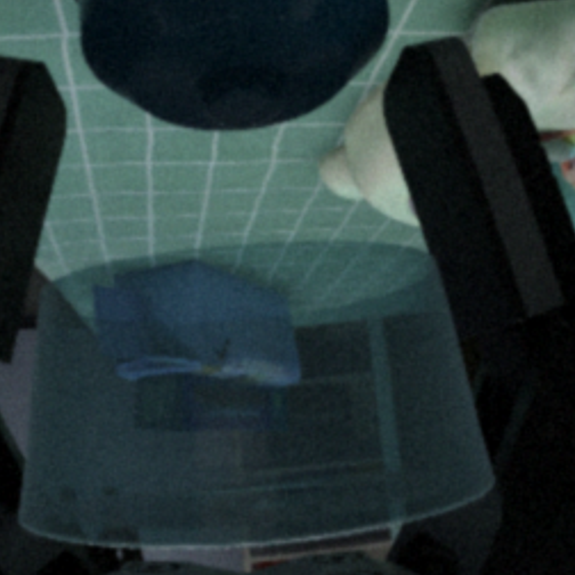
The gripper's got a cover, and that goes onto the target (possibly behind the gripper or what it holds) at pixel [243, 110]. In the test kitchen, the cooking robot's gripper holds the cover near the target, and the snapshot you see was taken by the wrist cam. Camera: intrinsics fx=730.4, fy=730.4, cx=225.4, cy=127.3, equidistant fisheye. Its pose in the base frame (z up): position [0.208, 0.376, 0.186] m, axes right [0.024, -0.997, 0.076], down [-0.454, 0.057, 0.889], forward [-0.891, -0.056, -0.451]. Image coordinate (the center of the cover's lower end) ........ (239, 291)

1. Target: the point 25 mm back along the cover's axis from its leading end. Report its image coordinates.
(256, 497)
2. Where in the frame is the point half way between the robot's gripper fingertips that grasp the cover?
(223, 69)
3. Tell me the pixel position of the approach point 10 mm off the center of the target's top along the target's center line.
(250, 180)
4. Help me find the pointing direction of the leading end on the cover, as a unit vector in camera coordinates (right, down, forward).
[-0.07, -0.92, 0.39]
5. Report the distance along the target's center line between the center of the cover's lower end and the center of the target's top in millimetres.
23.4 mm
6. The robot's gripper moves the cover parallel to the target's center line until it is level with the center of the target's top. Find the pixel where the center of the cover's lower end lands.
(224, 120)
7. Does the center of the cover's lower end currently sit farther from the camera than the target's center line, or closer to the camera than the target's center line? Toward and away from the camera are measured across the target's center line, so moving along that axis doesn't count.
farther
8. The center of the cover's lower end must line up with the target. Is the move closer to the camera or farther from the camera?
closer
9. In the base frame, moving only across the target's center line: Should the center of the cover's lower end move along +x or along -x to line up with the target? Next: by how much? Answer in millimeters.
+x, 2.6 mm
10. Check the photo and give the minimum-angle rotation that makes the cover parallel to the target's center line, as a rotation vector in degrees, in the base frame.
[0, 4, 0]
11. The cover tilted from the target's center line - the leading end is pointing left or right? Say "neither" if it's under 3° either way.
neither
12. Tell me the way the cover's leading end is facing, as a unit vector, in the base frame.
[0.06, 0.00, -1.00]
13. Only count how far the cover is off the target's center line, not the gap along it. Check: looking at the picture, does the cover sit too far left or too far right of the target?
Too far left
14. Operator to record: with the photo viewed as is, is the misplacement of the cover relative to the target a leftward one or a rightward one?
Leftward
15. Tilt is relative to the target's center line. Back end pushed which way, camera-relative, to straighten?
Toward the camera.
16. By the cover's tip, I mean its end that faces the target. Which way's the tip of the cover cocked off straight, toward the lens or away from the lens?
Toward
